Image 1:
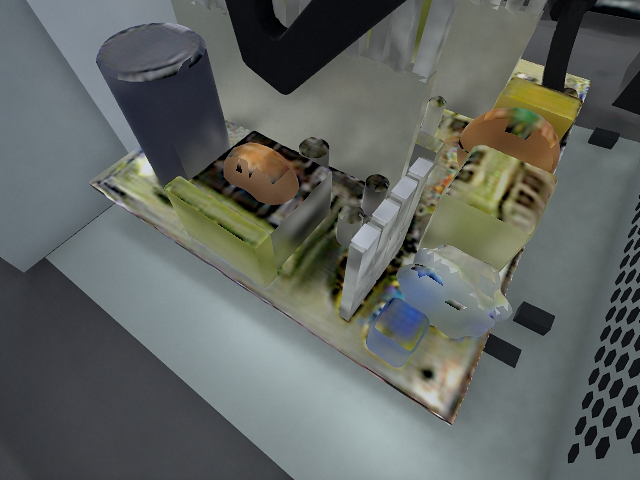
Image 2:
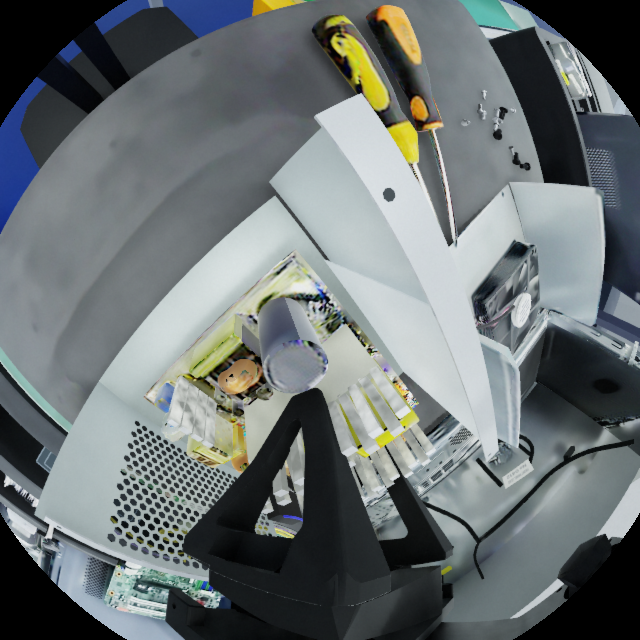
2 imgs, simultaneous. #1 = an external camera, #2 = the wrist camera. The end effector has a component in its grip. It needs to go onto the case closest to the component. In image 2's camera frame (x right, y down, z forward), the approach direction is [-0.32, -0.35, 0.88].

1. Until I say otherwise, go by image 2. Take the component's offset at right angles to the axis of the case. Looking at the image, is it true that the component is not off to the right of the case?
No
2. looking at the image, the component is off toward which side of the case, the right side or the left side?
the right side
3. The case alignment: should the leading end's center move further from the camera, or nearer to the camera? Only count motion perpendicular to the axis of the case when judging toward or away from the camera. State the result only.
Nearer
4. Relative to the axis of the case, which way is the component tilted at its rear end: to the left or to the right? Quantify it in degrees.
5° left
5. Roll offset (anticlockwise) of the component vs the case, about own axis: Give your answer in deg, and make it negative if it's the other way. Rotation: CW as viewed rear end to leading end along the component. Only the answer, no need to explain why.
2
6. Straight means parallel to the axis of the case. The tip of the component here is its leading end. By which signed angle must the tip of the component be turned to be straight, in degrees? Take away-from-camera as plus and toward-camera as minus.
+4°
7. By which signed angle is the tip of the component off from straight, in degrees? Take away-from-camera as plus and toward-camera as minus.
-4°
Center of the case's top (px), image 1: [352, 198]
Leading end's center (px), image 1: [373, 129]
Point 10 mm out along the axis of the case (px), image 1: [352, 176]
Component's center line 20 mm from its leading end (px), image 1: [382, 72]
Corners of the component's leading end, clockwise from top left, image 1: [90, 186], [341, 7], [588, 85], [450, 425]
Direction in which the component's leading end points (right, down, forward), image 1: [-0.01, 0.55, 0.83]
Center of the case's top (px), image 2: [261, 383]
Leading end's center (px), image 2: [298, 407]
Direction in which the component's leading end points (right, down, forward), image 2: [-0.26, -0.43, 0.86]
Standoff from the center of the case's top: 9.9 mm
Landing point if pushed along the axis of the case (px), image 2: [294, 397]
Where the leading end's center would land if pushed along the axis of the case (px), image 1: [372, 152]
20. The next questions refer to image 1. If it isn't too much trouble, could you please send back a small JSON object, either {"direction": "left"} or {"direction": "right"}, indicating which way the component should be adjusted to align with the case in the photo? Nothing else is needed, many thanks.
{"direction": "left"}
